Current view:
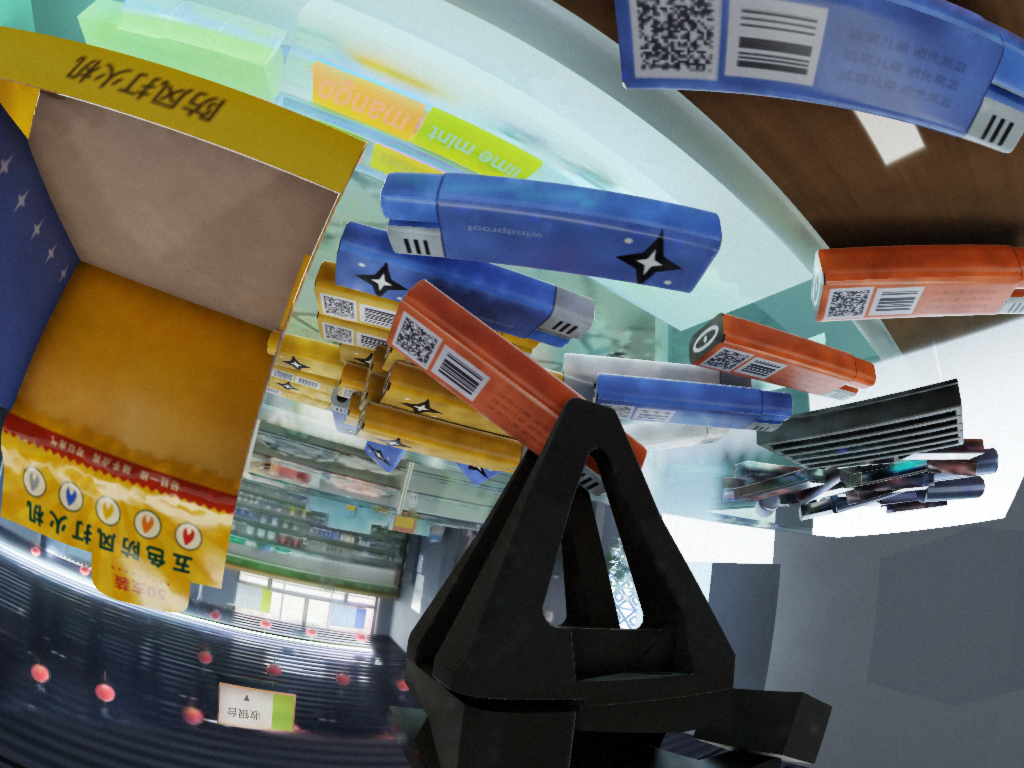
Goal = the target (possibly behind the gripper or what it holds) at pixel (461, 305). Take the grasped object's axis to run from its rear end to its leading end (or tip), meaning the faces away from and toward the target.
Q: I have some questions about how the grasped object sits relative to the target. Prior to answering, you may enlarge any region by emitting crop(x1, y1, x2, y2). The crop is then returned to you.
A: crop(240, 40, 870, 670)
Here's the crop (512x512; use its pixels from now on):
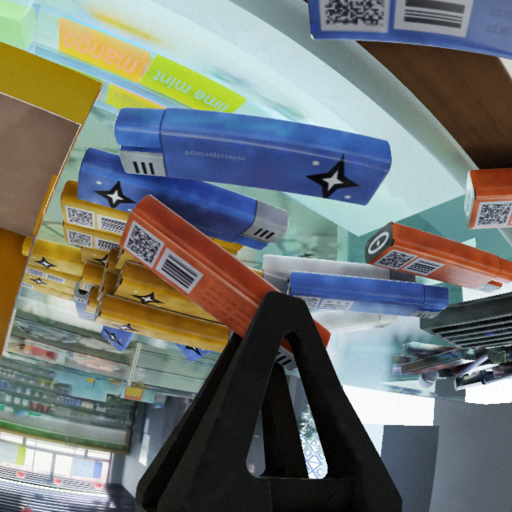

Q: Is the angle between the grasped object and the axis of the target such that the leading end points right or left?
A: right

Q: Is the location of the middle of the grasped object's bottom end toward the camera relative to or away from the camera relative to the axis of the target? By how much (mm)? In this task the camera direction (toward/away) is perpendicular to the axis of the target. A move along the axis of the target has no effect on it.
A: 1.2 mm away

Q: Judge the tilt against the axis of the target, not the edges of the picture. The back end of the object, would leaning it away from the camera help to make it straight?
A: Yes

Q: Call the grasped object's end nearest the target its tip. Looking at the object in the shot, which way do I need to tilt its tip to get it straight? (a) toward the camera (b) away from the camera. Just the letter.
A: a

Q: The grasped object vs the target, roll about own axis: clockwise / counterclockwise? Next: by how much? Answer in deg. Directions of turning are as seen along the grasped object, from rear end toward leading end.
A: 2 degrees counterclockwise

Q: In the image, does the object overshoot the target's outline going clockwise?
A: No.

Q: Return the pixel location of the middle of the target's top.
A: (179, 215)

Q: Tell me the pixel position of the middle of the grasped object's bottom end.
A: (231, 277)

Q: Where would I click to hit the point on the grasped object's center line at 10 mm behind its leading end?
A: (219, 296)

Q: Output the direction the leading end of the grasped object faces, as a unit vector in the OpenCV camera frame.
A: [0.44, -0.66, 0.61]

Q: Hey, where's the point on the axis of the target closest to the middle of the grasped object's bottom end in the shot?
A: (169, 265)

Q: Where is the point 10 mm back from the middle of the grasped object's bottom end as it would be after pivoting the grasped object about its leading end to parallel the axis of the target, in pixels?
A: (227, 303)

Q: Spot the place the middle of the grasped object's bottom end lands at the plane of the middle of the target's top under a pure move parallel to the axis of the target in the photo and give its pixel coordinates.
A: (238, 227)
